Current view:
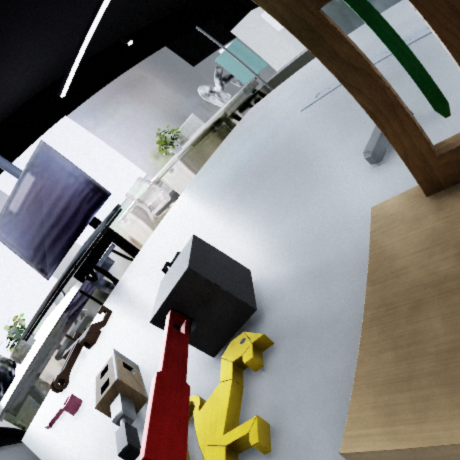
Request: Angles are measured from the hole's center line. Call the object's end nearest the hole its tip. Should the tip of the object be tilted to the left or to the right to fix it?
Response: The tip should be tilted to the right.

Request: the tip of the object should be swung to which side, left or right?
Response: right

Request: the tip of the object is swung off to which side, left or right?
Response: left

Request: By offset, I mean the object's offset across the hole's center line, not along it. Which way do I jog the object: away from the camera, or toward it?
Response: away

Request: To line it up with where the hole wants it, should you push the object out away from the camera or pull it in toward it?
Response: Push out

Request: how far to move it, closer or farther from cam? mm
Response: farther, 5.7 mm

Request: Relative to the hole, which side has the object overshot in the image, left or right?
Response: Left

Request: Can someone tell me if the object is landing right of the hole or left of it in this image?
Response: It's landing left of it.

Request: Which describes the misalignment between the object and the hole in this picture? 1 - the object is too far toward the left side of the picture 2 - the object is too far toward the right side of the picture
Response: 1

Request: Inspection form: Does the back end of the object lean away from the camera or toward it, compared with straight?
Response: The back end leans 2° toward the camera.

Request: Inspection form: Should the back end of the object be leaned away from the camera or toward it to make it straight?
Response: The back end should be leaned 2° away from the camera.

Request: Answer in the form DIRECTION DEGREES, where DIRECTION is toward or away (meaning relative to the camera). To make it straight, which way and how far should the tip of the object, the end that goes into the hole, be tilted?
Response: toward 2
